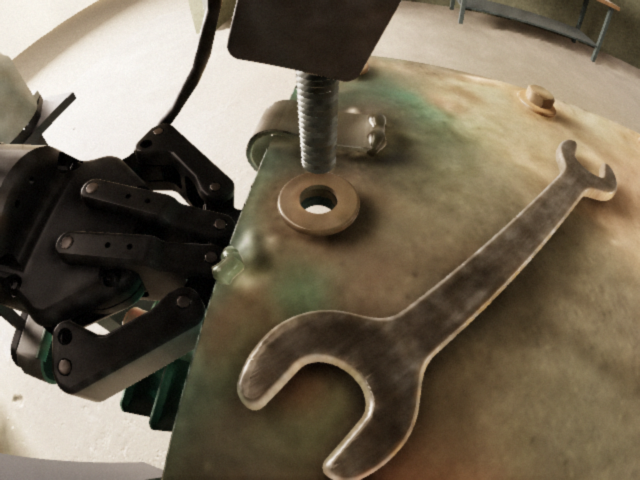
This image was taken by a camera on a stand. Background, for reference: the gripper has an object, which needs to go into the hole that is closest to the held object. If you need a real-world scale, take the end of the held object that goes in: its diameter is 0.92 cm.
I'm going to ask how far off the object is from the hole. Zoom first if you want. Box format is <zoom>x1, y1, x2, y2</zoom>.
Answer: <zoom>220, 60, 470, 310</zoom>
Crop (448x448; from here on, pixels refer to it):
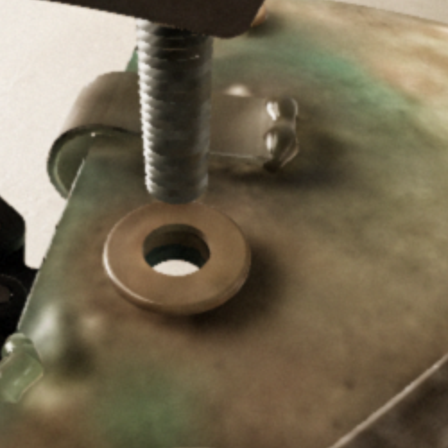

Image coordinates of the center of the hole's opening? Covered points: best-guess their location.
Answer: [176, 248]

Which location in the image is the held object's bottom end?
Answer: [177, 184]

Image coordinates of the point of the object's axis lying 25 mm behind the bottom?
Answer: [175, 45]

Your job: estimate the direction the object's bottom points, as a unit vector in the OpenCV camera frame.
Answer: [0.01, 0.48, 0.87]

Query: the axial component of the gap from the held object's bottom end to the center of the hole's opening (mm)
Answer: 11 mm

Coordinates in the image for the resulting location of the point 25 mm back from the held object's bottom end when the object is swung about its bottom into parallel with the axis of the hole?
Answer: [177, 35]

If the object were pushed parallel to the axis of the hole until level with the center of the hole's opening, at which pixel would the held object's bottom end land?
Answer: [177, 236]

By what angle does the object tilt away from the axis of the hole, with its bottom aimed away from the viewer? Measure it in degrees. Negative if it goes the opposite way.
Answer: 6

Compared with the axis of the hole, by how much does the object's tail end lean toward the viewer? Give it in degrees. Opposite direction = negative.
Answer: 6

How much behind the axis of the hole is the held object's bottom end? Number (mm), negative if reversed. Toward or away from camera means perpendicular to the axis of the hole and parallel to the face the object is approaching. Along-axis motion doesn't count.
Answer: 3

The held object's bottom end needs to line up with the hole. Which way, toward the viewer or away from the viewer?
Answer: toward
